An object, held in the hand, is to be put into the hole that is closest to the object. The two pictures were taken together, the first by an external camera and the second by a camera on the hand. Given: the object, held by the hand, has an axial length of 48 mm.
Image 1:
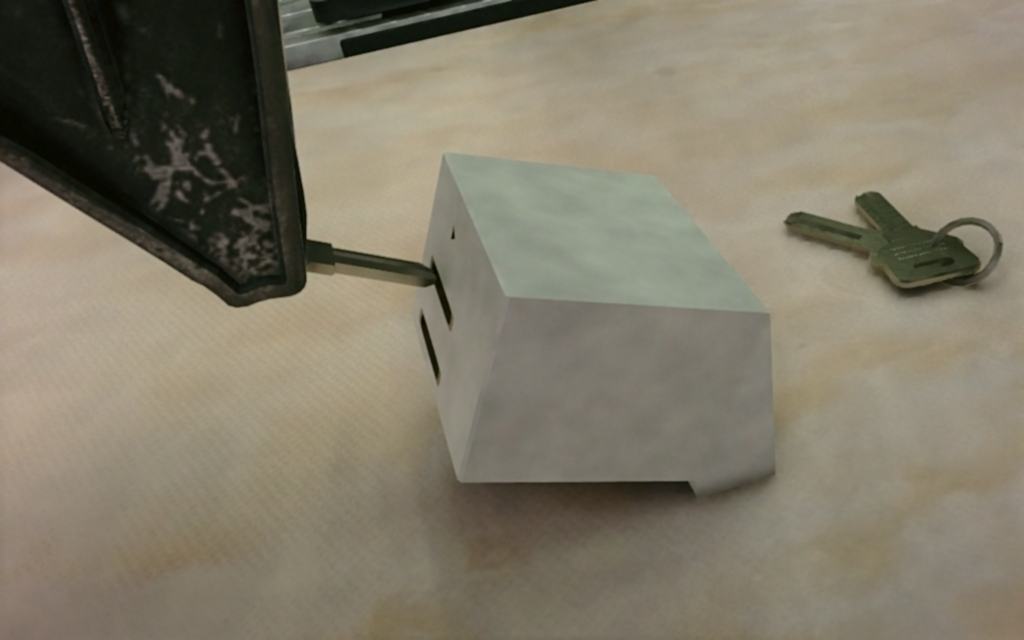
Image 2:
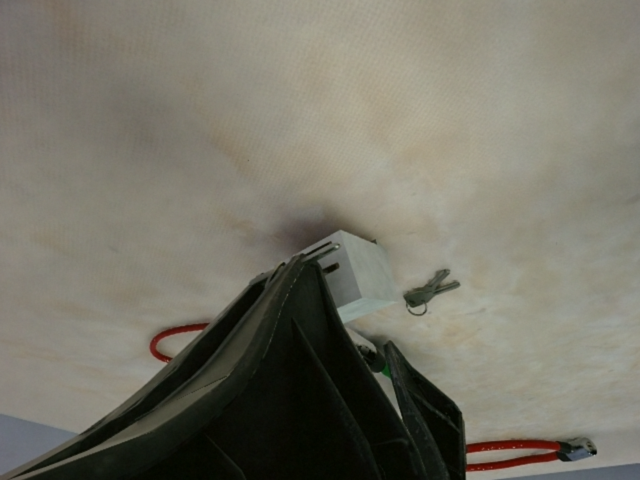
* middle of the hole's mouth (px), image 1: [440, 291]
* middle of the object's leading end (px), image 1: [434, 276]
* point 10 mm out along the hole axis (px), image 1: [384, 288]
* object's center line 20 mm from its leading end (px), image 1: [322, 257]
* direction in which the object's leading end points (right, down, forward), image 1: [0.92, 0.14, 0.37]
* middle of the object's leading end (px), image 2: [325, 274]
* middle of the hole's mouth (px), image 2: [321, 273]
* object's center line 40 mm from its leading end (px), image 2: [272, 273]
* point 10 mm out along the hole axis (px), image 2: [309, 271]
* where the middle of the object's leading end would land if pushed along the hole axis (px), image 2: [326, 274]
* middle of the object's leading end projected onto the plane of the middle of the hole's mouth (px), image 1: [439, 277]
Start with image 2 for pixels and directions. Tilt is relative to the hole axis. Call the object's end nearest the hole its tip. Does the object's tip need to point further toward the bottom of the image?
Yes
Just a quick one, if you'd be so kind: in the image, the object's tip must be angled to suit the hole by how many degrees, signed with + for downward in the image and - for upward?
+5°
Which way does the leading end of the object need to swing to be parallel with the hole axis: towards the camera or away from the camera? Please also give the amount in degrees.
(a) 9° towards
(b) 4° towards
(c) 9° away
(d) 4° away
b
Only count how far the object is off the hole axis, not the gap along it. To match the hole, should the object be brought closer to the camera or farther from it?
Farther
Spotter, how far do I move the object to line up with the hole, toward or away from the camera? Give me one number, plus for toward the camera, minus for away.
-3 mm
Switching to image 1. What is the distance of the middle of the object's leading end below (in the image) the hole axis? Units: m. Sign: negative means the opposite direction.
-0.003
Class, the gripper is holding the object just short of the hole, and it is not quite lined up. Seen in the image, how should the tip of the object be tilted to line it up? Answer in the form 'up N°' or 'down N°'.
up 5°
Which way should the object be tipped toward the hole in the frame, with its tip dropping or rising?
rising
